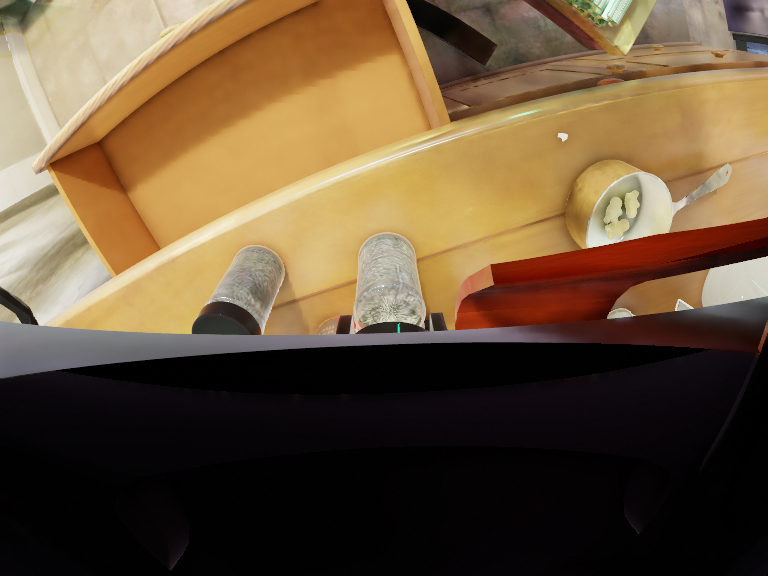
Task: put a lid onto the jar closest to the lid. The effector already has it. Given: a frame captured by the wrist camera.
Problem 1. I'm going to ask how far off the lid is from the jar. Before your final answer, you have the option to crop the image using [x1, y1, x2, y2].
[320, 270, 500, 450]
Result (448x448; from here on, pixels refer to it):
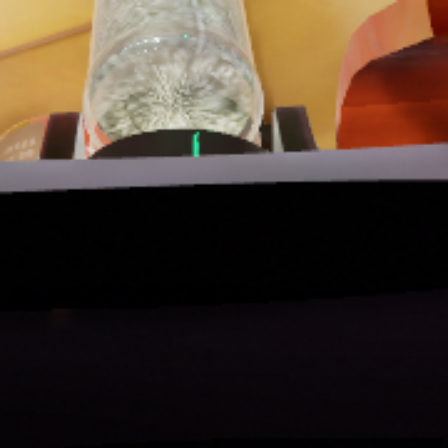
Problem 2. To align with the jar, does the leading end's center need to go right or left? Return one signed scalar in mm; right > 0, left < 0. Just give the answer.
-1
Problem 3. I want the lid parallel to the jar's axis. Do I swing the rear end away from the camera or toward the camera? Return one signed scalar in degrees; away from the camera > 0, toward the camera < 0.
-14.8
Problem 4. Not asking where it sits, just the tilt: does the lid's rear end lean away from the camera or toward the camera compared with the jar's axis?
Away
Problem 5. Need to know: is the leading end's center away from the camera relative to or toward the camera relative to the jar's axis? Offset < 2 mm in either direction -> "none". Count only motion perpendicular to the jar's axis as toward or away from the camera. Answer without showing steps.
Toward
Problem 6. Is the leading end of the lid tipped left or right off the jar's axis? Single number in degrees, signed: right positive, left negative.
+1.1
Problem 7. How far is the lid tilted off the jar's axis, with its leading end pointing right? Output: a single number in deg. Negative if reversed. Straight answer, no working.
+1.1
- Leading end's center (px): (179, 188)
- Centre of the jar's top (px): (173, 114)
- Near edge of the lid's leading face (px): (175, 127)
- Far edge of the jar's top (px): (176, 181)
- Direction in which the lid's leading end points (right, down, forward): [-0.01, -0.75, 0.66]
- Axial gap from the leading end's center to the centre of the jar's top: 31 mm
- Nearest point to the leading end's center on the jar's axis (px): (177, 204)
